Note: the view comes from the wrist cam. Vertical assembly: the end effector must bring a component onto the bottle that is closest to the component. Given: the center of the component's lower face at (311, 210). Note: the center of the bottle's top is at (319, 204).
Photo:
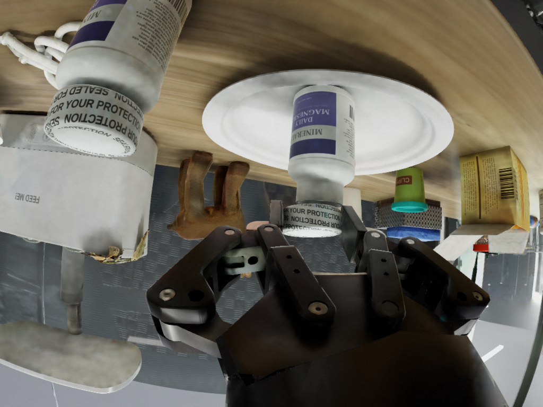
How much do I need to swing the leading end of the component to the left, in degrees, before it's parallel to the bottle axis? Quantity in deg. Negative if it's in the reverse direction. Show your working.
Leading end at (311, 210)
10 mm back along its center line: (311, 225)
If it were straight, that would be at (310, 225)
The difference has a component of 1.1 px to the right
At about 1.54 px/mm, that's 1.1 / 1.54 = 0.7 mm
Its tail end leans asin(0.7 / 10) = 4° that way, so its leading end points to the left
So: -4

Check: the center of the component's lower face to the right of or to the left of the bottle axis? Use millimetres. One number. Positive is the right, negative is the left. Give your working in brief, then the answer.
Leading end at (311, 210), bottle at (319, 204)
Gap along the axis ≈ 5.2 mm
Pushed straight on, it lands at (311, 202)
Its miss has a component of 7.4 px to the left
Scale that way ≈ 1.5 px/mm
Offset = 7.4 / 1.5 = 4.9 mm
So: -4.9

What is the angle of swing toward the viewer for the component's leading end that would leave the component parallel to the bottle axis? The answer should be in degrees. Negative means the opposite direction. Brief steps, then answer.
If it were straight, the component would be seen about 83° from end-on
It's seen about 77° from end-on
Its tail end leans 83 - 77 = 6° toward the viewer, so its leading end points away from the viewer
So: 6
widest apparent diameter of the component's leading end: 59 px
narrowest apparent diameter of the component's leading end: 14 px
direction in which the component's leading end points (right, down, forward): [0.04, -0.97, 0.25]
